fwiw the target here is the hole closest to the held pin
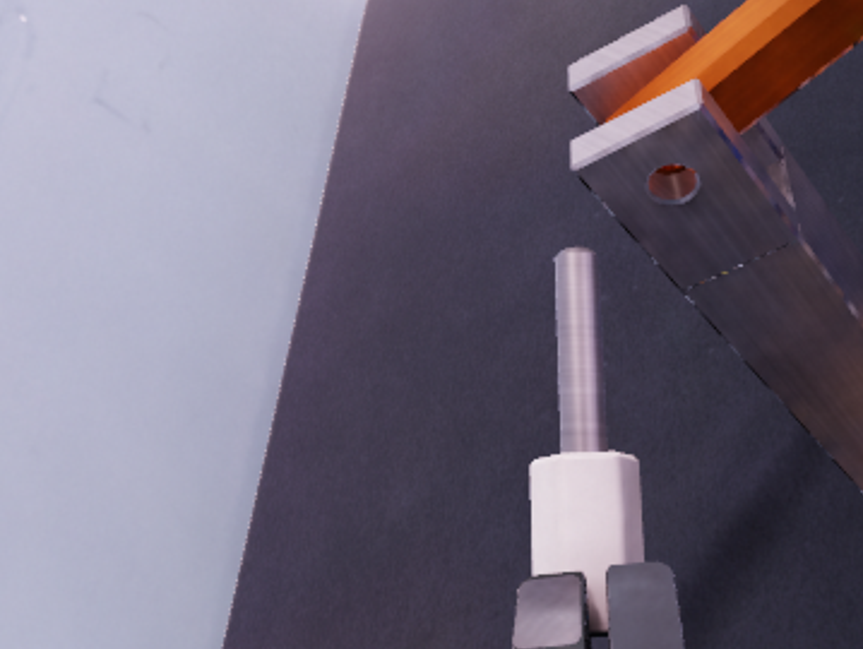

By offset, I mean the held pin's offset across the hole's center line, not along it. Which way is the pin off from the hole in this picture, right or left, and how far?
Left, 13.6 mm
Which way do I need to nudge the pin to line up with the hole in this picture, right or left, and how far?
Right, 13.6 mm
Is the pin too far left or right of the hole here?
left
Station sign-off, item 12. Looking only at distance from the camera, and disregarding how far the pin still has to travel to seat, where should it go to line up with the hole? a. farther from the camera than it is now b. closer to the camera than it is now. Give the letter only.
b
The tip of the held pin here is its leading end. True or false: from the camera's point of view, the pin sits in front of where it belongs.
False
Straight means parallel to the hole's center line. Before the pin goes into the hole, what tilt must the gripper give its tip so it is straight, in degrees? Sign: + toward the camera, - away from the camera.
-27°
